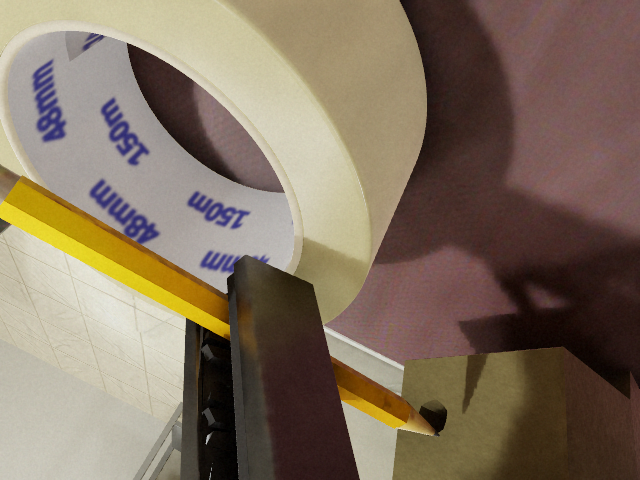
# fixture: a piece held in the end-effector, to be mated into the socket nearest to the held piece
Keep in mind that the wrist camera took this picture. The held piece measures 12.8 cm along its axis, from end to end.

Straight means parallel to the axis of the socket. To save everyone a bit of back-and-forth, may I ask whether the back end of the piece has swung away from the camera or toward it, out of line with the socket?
Away
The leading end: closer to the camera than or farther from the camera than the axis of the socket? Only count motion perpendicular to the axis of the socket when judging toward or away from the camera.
Closer
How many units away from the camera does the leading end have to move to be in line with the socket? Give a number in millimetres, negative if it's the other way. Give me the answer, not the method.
10
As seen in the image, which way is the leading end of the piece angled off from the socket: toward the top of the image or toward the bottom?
bottom
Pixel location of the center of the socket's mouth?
(432, 417)
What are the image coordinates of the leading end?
(438, 435)
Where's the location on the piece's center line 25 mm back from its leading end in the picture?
(378, 401)
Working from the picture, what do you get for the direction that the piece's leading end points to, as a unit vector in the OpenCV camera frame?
[0.71, 0.52, 0.48]
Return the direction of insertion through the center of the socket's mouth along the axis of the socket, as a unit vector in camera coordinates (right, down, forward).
[0.69, 0.46, 0.56]
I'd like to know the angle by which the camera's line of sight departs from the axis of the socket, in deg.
37
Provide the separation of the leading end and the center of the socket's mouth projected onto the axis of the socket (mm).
8
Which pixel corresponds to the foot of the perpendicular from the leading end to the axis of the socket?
(416, 410)
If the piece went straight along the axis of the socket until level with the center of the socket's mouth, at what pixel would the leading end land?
(454, 442)
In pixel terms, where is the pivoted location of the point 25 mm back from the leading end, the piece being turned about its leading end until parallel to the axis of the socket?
(381, 410)
